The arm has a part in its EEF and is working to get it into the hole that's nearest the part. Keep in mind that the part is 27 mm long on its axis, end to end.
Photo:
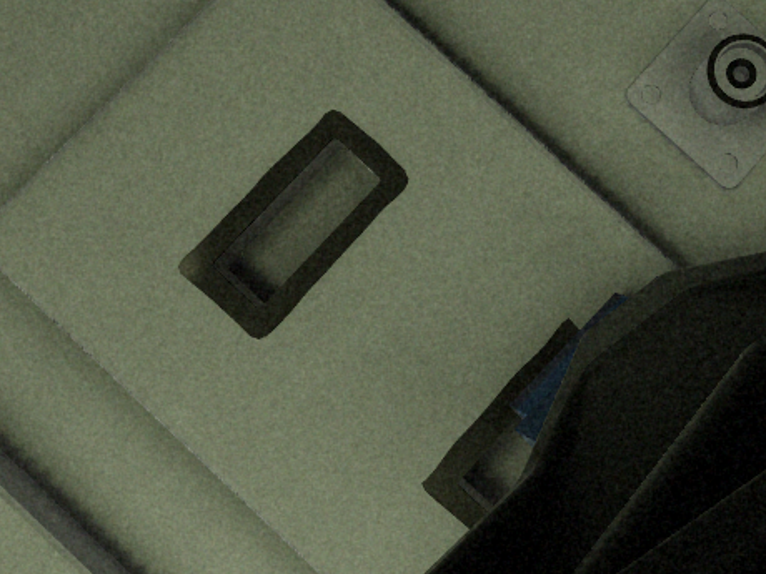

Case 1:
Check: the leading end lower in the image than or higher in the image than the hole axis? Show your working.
Leading end at x=587, y=374, hole at x=547, y=449
Gap along the axis ≈ 4.5 mm
Pushed straight in, it lands at x=584, y=372
Its miss has a component of 76.5 px up in the image
Scale that way ≈ 9.38 px/mm
Offset = 76.5 / 9.38 = 8.2 mm
Answer: higher
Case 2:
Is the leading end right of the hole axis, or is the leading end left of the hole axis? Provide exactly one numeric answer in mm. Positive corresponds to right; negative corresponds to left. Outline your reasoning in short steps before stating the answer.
Leading end at x=587, y=374, hole at x=547, y=449
Gap along the axis ≈ 4.5 mm
Pushed straight in, it lands at x=584, y=372
Its miss has a component of 36.1 px right
Scale that way ≈ 9.08 px/mm
Offset = 36.1 / 9.08 = 4.0 mm
Answer: 4.0
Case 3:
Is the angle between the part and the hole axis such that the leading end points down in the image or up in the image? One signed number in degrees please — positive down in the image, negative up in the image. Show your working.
Leading end at x=587, y=374
10 mm back along its center line: x=623, y=391
If it were straight, that would be at x=594, y=377
The difference has a component of 13.9 px down in the image
At about 10.15 px/mm, that's 13.9 / 10.15 = 1.4 mm
Its tail end leans asin(1.4 / 10) = 8° that way, so its leading end points up in the image
Answer: -8
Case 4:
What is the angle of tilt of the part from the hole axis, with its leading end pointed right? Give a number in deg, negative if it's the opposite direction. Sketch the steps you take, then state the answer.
Leading end at x=587, y=374
10 mm back along its center line: x=623, y=391
If it were straight, that would be at x=594, y=377
The difference has a component of 30.2 px right
At about 9.84 px/mm, that's 30.2 / 9.84 = 3.1 mm
Its tail end leans asin(3.1 / 10) = 18° that way, so its leading end points left
Answer: -18
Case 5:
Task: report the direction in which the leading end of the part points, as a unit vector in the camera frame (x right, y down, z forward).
[-0.39, 0.05, 0.92]
